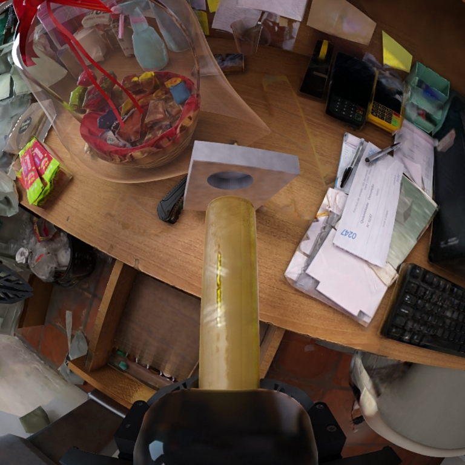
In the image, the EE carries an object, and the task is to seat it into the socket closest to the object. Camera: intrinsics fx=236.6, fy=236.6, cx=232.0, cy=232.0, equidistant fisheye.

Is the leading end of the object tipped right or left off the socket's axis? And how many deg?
right, 1°
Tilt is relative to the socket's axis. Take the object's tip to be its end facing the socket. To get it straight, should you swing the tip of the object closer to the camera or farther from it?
closer
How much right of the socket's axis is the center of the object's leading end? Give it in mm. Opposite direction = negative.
+0.4
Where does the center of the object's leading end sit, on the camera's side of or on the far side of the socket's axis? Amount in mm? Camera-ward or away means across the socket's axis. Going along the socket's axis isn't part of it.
Unclear from this view: somewhere between 22.0 mm to the camera's side and 11.0 mm to the camera's side. A closer look or another angle would help.
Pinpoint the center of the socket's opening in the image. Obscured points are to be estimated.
[230, 181]
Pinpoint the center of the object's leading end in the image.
[230, 208]
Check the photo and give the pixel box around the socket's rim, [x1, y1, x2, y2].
[207, 170, 253, 189]
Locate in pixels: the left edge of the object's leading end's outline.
[207, 208]
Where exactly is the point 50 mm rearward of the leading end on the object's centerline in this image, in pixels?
[230, 262]
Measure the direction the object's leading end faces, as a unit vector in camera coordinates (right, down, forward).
[0.01, -0.90, 0.44]
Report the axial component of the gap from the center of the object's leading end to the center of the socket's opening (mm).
35.1 mm
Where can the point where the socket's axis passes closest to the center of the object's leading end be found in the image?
[230, 214]
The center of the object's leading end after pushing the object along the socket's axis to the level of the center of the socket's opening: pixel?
[230, 172]
